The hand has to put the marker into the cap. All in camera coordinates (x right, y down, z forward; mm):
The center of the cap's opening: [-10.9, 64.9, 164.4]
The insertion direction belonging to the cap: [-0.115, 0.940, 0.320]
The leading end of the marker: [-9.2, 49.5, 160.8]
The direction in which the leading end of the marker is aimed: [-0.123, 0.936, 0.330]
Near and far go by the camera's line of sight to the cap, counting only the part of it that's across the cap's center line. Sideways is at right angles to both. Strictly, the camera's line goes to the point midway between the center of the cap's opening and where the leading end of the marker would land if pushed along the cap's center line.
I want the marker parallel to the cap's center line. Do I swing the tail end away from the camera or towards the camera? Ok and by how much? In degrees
1° away
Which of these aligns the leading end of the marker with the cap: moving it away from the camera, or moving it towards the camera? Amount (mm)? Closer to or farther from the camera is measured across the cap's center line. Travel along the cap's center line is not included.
1.5 mm towards
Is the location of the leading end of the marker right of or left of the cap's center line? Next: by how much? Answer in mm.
0.2 mm left
